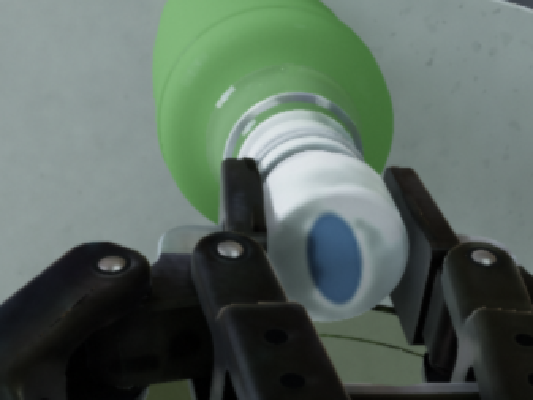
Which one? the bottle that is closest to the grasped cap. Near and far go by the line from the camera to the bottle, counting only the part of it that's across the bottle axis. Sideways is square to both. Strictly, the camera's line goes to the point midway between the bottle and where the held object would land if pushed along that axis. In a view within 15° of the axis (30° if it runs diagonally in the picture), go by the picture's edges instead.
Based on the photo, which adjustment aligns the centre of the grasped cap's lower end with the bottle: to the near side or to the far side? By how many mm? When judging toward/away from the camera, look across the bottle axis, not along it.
3.1 mm to the near side
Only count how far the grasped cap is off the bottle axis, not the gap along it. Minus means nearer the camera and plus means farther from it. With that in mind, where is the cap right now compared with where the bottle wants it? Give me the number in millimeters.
+3.1 mm
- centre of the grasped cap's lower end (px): x=321, y=219
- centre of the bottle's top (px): x=312, y=200
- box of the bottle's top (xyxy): [251, 142, 371, 255]
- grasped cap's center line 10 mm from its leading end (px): x=329, y=242
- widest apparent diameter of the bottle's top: 122 px
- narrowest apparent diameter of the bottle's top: 111 px
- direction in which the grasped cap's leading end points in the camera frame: [-0.01, -0.39, 0.92]
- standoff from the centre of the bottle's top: 3.6 mm
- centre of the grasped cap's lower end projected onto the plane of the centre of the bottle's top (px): x=318, y=212
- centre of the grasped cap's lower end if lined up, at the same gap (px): x=315, y=207
